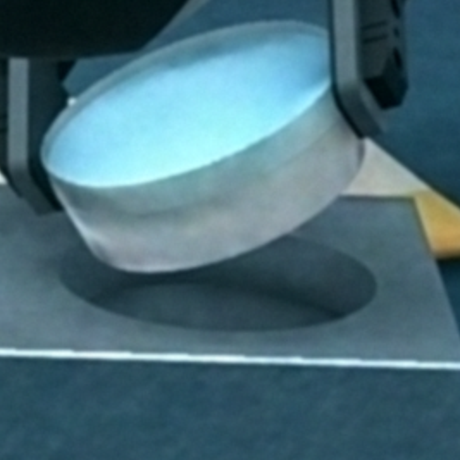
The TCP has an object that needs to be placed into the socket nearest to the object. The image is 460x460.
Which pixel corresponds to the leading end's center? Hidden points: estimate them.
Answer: (227, 194)

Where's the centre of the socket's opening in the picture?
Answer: (217, 276)

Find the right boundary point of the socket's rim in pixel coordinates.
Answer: (377, 286)

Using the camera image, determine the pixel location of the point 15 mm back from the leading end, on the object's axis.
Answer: (207, 142)

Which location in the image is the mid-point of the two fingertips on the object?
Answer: (197, 167)

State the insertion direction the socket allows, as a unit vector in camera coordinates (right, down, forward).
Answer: [-0.06, 0.94, 0.35]

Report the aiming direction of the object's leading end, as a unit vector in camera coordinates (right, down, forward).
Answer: [0.33, 0.83, 0.45]

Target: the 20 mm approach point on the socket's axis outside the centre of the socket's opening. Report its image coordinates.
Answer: (221, 200)

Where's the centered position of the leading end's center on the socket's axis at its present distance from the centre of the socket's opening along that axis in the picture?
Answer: (222, 193)

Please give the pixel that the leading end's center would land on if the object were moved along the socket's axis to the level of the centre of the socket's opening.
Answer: (222, 277)

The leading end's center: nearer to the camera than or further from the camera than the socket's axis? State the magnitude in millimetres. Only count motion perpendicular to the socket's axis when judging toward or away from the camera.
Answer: Nearer, 0.5 mm

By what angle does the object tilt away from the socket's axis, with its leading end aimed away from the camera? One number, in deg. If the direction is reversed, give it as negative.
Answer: 8

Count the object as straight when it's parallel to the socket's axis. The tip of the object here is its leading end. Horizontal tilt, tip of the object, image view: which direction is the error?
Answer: Right

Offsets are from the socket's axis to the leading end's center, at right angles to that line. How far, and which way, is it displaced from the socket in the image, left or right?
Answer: 1.4 mm right

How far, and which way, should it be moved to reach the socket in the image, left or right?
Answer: 1.4 mm left
